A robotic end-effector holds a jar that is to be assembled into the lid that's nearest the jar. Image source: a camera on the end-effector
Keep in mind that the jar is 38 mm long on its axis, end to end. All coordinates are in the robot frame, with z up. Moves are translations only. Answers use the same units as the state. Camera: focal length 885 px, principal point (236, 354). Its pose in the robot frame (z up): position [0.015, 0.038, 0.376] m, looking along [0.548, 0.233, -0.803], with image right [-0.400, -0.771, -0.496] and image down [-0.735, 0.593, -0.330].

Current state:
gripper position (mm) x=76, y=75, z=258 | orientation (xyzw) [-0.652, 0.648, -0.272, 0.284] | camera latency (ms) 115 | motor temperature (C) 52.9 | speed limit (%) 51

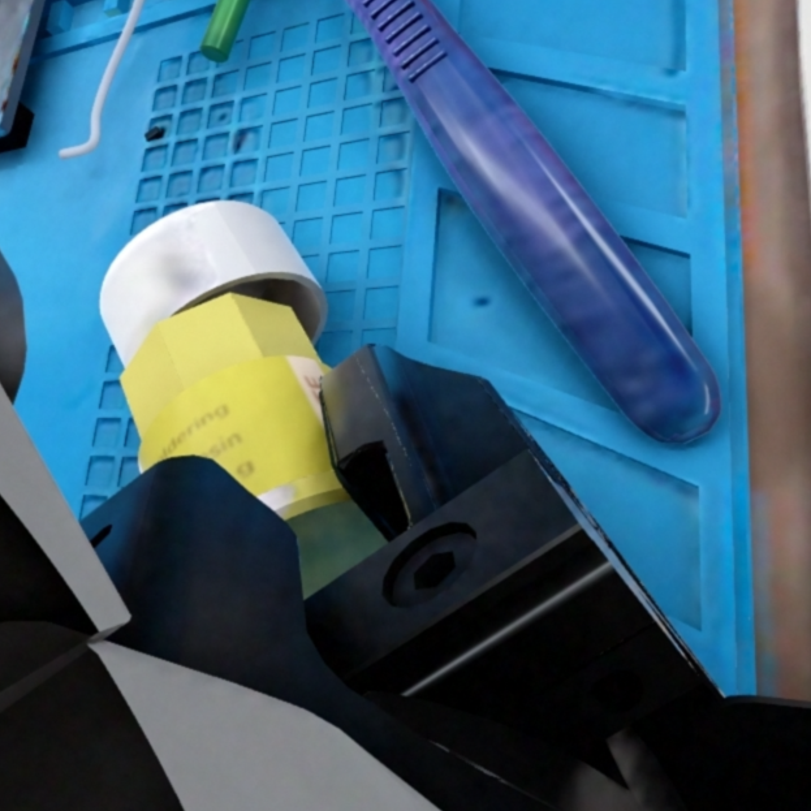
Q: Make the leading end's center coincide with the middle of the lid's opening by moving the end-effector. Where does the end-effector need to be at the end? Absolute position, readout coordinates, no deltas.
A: x=79, y=72, z=254
